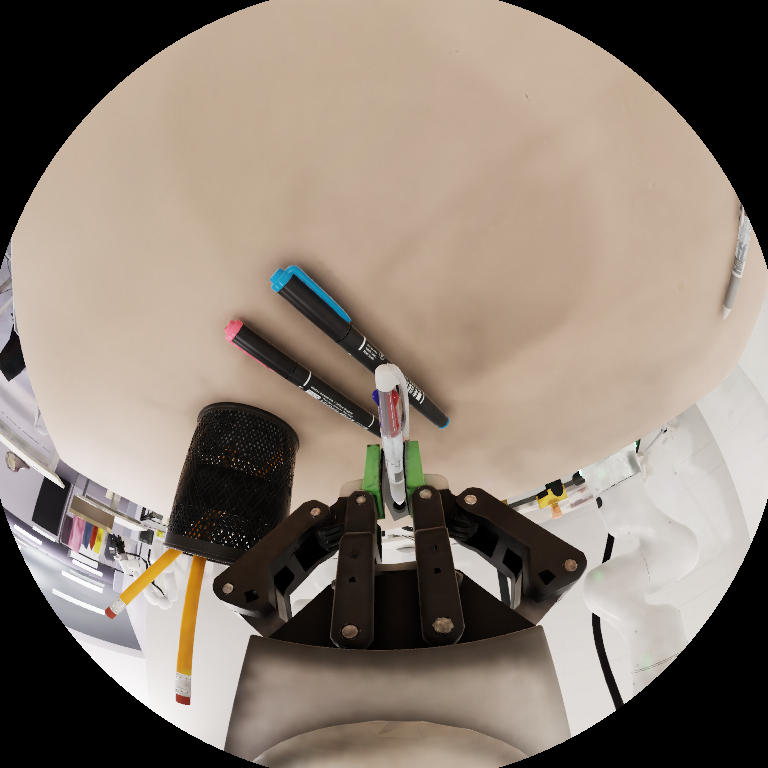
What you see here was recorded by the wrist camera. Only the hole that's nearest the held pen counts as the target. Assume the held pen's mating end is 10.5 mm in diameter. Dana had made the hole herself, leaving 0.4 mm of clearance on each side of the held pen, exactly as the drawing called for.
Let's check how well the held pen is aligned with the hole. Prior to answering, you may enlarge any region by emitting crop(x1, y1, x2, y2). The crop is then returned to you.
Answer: crop(340, 460, 440, 560)
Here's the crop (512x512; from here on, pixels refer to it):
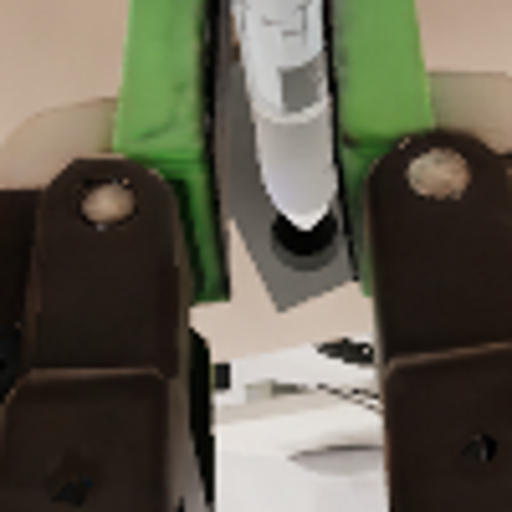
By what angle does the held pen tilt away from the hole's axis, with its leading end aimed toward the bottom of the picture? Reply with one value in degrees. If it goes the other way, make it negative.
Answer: +26
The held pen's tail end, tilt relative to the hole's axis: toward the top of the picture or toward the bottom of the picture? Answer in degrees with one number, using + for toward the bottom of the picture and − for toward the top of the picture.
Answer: -26
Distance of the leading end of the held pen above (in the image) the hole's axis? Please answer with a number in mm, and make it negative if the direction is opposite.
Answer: +3.2
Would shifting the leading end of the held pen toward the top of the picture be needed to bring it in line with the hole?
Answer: No
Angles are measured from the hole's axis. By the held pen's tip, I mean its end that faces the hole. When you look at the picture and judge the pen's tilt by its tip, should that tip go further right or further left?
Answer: The tip should go further left.
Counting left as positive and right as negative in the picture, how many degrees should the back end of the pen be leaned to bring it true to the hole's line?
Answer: -3°
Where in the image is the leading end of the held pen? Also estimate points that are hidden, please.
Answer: (306, 219)
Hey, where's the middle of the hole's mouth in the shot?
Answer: (306, 237)
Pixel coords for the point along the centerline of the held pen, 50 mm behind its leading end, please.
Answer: (290, 87)
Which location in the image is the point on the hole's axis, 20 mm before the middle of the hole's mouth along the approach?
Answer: (307, 255)
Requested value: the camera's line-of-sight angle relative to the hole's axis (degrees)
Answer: 8 degrees
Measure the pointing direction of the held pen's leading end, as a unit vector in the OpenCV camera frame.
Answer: [0.09, 0.70, 0.71]
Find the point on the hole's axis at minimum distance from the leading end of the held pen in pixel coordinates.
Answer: (306, 239)
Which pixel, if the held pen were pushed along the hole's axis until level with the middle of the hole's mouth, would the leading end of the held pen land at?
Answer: (306, 217)
